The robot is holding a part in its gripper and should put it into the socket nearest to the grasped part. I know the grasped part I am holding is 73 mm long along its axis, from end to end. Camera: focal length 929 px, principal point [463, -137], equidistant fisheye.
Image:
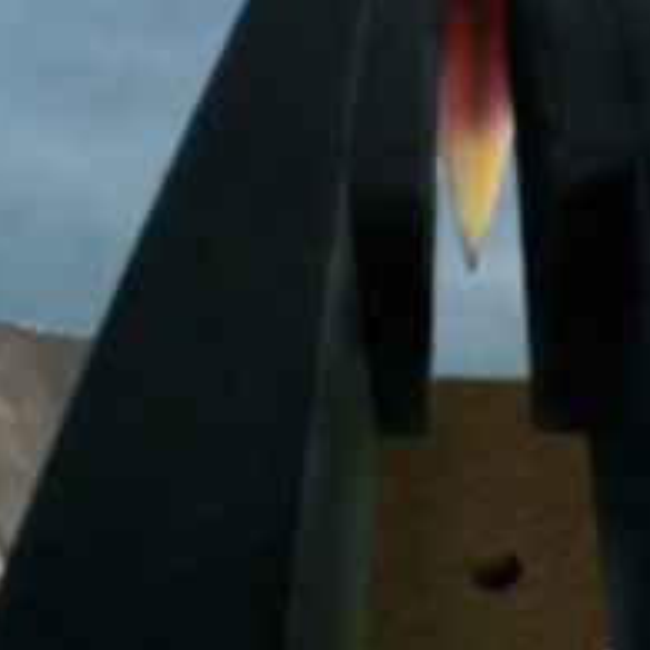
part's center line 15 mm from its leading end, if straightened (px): [459, 139]
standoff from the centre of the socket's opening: 53.8 mm
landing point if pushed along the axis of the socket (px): [501, 576]
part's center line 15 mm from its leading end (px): [473, 138]
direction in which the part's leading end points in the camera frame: [-0.01, 0.98, 0.21]
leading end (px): [471, 271]
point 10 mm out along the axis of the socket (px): [490, 528]
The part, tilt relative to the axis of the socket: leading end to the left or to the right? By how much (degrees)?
left, 4.7°
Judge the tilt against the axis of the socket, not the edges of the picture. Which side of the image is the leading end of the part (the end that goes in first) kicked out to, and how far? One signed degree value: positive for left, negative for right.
4.7°
